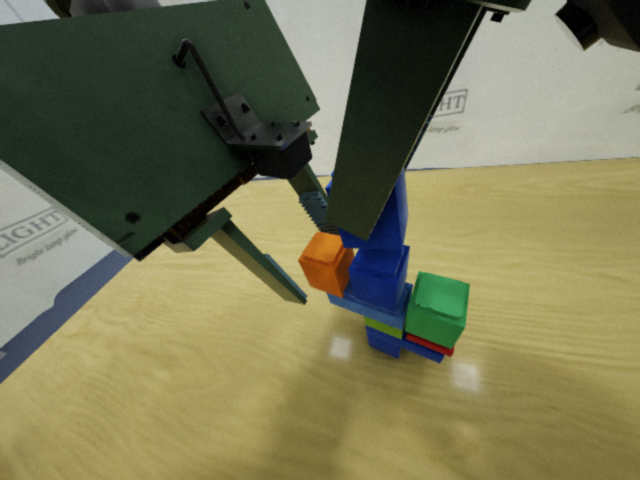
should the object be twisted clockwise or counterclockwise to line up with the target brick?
clockwise
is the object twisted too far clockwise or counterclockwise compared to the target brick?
counterclockwise
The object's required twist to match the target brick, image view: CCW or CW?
CW
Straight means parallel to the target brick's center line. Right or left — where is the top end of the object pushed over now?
It is pushed over to the left.
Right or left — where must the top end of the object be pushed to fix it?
It must be pushed to the right.
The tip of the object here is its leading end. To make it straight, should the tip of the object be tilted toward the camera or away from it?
The tip should be tilted 8° away from the camera.
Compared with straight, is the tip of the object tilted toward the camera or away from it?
The tip is tilted 8° toward the camera.
